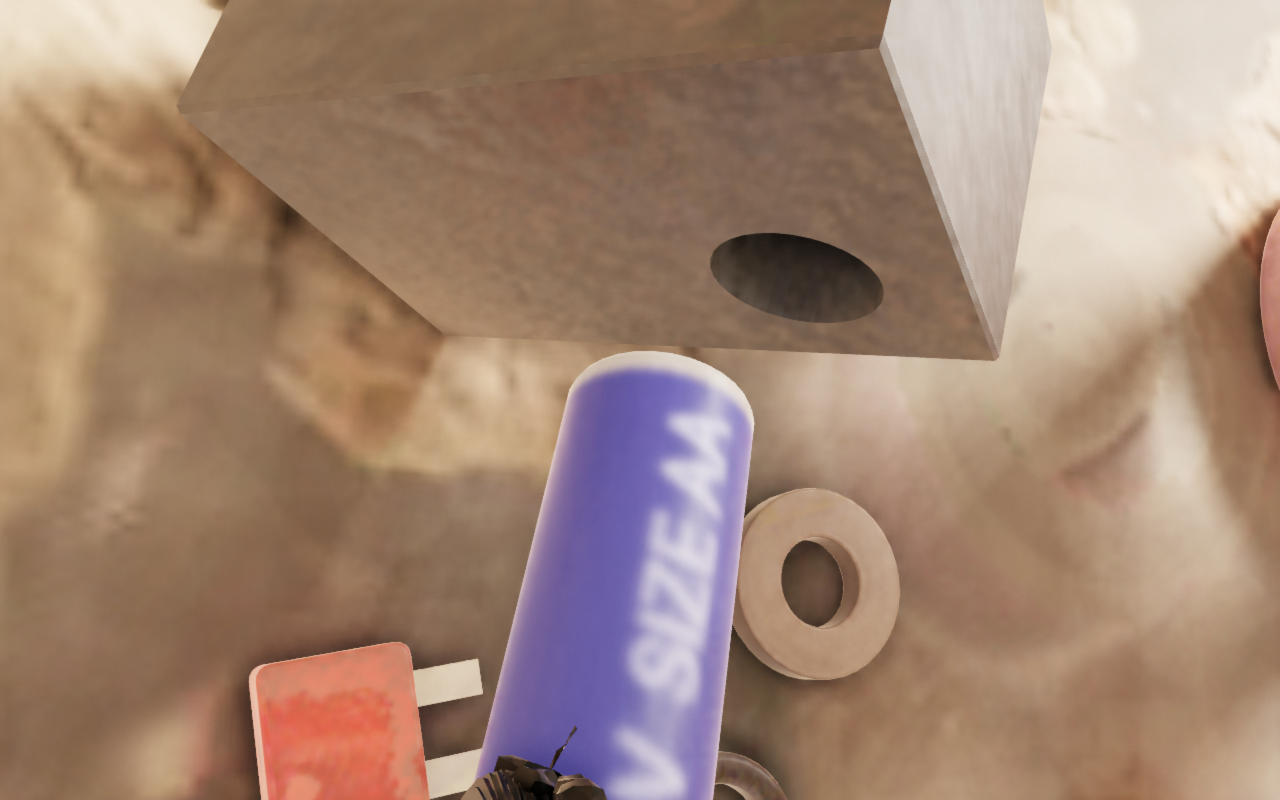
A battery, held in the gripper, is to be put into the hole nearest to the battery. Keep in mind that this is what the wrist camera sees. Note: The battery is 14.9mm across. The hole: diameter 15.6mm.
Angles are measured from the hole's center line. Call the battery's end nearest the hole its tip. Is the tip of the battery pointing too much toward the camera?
No
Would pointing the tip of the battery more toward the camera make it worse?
No
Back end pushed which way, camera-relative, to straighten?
Away from the camera.
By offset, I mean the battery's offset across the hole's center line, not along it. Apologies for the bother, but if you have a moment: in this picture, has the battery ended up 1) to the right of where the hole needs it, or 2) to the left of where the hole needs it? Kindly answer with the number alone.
2
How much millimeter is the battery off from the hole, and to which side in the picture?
8 mm to the left
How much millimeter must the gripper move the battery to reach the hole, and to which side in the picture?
8 mm to the right
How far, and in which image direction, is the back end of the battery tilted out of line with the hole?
5° to the right
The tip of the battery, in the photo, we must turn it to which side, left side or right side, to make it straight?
right
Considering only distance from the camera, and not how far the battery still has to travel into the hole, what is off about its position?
It is too close to the camera
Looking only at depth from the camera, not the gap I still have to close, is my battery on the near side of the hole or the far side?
It's on the near side.
